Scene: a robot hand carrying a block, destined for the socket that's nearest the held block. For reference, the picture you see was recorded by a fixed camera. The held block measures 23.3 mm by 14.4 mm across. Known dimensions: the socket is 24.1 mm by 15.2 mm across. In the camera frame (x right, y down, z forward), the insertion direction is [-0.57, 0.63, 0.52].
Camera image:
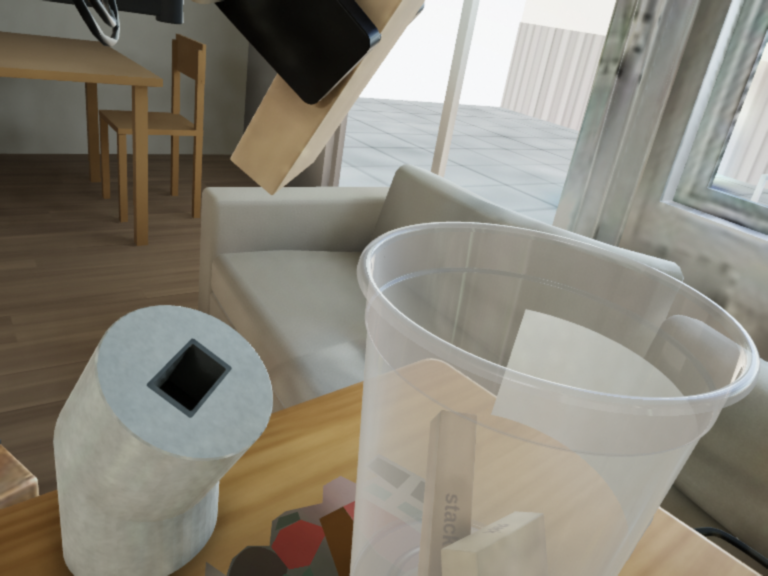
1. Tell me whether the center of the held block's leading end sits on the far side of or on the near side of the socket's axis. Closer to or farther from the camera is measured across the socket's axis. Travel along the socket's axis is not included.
Far side

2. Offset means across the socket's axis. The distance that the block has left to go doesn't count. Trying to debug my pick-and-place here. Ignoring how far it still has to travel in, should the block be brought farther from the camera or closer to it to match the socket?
Closer

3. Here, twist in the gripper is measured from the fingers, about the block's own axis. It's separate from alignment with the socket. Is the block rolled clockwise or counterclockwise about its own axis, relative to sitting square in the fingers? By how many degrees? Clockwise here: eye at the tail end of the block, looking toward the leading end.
Clockwise, 2°
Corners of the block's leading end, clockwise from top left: (228, 159), (275, 128), (313, 162), (271, 197)
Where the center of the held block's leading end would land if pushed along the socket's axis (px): (157, 341)

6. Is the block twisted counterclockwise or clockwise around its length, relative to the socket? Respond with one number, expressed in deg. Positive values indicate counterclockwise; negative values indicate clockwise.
-2

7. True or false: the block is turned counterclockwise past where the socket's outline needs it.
False

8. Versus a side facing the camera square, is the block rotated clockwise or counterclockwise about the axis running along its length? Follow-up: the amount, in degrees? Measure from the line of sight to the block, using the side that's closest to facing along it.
Clockwise, 13°
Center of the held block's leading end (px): (273, 161)
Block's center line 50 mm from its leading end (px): (369, 7)

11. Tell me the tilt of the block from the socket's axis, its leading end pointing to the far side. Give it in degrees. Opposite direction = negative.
10

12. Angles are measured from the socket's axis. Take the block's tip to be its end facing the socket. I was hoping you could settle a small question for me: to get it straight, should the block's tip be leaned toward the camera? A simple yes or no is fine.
Yes
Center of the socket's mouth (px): (191, 376)
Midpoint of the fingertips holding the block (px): (370, 53)
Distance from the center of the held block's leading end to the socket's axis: 16.9 mm
